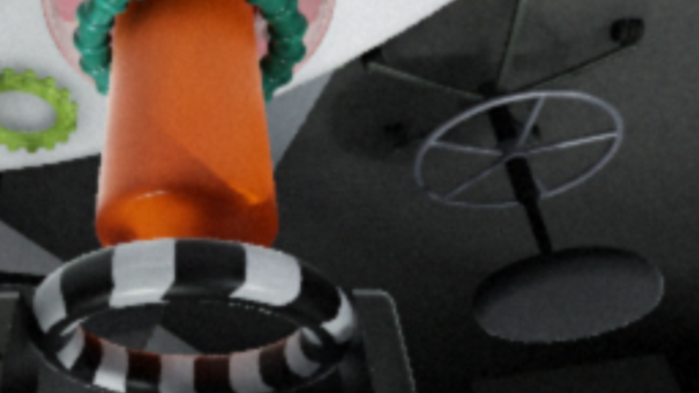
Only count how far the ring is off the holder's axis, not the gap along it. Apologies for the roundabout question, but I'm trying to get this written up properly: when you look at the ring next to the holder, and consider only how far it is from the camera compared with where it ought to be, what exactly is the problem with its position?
It's too close to the camera
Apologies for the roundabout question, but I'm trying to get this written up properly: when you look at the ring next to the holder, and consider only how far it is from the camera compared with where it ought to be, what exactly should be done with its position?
Move it farther from the camera
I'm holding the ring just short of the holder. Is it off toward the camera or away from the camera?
It's off toward the camera.
